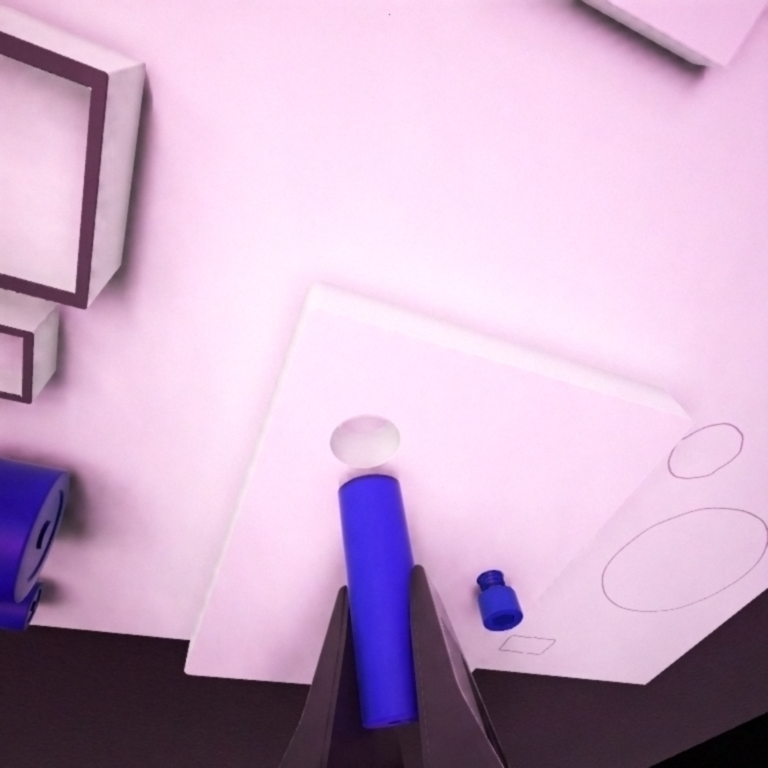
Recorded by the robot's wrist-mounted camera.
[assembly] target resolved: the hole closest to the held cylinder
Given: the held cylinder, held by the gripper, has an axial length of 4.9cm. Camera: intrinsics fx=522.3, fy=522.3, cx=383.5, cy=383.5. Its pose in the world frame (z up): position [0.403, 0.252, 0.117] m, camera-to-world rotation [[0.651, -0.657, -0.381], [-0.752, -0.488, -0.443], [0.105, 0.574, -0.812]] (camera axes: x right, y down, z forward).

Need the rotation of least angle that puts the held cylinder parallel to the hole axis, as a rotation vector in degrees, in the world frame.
[-13, 11, 0]

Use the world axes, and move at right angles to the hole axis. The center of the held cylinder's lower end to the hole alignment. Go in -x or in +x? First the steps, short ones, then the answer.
Move right ≈ 0.4 mm, along [0.70, -0.71, 0.00]
Move away from the camera ≈ -9.4 mm, along [-0.71, -0.70, 0.00]
x: 0.4 × 0.7 + -9.4 × -0.71 = 7.0 mm
Answer: +x

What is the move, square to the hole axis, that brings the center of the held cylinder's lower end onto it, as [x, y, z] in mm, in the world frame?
[7.0, 6.2, 0.0]

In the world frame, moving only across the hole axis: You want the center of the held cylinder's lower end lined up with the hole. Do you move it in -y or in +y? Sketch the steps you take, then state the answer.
Move right ≈ 0.4 mm, along [0.70, -0.71, 0.00]
Move away from the camera ≈ -9.4 mm, along [-0.71, -0.70, 0.00]
y: 0.4 × -0.71 + -9.4 × -0.7 = 6.3 mm
Answer: +y

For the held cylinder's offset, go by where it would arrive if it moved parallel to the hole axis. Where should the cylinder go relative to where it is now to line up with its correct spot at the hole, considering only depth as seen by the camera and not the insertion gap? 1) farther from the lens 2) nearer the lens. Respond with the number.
2

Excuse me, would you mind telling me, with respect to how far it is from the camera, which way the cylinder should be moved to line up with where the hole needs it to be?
Nearer the camera

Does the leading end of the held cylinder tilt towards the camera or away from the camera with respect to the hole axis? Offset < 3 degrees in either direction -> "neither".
Towards

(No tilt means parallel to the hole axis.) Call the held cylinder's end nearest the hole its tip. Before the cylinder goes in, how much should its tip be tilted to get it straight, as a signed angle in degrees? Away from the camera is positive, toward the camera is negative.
+17°

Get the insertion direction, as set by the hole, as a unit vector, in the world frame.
[0.00, 0.00, -1.00]

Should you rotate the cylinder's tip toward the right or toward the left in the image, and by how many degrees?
Toward the right, 2°
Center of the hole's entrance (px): (365, 442)
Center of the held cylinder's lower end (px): (368, 488)
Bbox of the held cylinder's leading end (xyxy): [337, 472, 399, 502]
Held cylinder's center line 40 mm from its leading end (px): (395, 667)
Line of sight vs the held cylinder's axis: 64 degrees
